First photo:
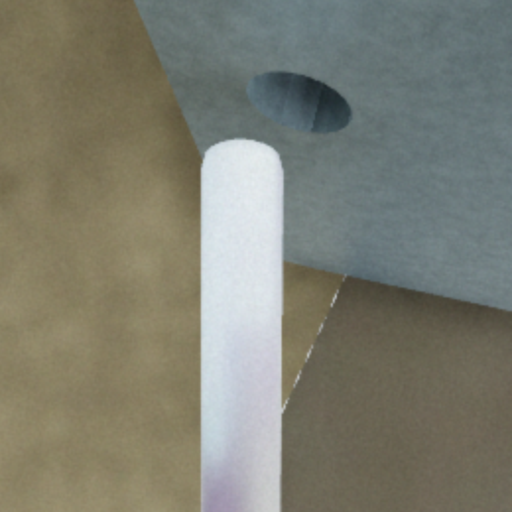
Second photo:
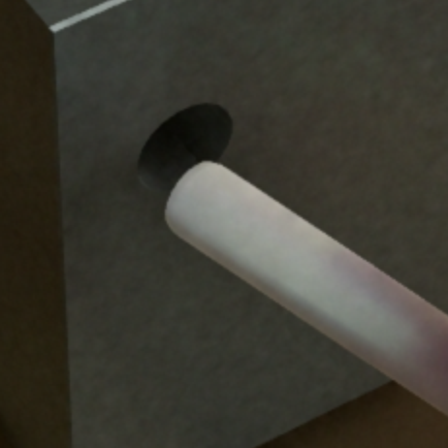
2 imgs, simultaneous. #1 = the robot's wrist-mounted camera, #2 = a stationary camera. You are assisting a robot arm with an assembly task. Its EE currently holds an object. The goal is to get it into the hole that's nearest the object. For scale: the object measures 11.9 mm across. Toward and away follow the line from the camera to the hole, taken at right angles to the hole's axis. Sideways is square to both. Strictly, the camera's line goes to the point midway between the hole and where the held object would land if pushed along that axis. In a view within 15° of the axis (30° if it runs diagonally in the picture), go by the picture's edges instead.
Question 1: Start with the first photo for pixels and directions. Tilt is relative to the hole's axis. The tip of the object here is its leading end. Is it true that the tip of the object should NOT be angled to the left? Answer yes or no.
yes

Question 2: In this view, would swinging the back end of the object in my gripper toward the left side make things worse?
No

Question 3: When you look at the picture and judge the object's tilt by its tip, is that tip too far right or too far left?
The tip is too far left.

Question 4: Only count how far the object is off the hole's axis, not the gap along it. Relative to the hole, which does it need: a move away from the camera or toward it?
away

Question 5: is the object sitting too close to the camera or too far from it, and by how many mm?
too close to the camera, 1.7 mm

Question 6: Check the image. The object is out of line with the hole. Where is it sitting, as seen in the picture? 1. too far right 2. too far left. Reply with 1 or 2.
2

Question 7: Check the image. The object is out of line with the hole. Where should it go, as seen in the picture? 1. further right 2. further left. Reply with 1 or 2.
1

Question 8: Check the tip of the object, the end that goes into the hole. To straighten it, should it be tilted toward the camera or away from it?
Toward the camera
